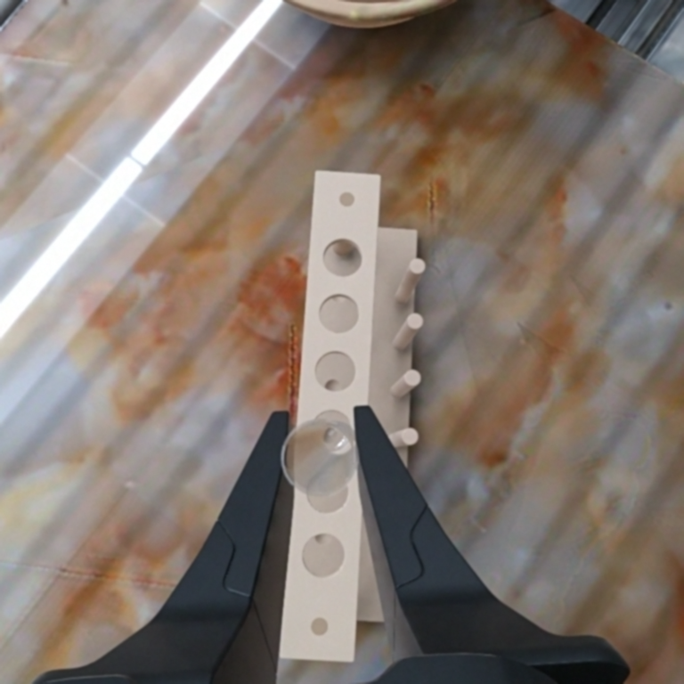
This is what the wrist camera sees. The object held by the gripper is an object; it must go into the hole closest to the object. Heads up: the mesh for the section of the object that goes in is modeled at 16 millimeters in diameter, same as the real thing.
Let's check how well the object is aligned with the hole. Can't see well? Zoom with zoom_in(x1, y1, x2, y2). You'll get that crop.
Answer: zoom_in(270, 390, 380, 500)
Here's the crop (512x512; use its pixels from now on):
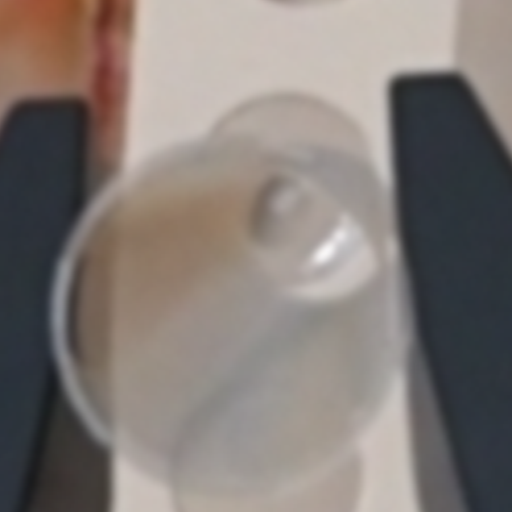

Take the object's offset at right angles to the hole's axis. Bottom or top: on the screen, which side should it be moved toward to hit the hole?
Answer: top

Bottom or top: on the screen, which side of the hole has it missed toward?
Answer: bottom

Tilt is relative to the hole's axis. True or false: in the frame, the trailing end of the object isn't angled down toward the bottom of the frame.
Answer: False

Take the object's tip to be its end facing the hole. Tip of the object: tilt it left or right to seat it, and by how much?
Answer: Left by 3°
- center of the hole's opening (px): [287, 190]
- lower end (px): [320, 226]
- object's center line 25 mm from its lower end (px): [314, 232]
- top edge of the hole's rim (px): [288, 94]

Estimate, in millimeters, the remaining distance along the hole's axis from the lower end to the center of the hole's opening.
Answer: Can't tell exactly when looking along the axis: probably 0 to 16 mm. A look from the side would help.
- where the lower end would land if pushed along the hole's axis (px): [319, 227]
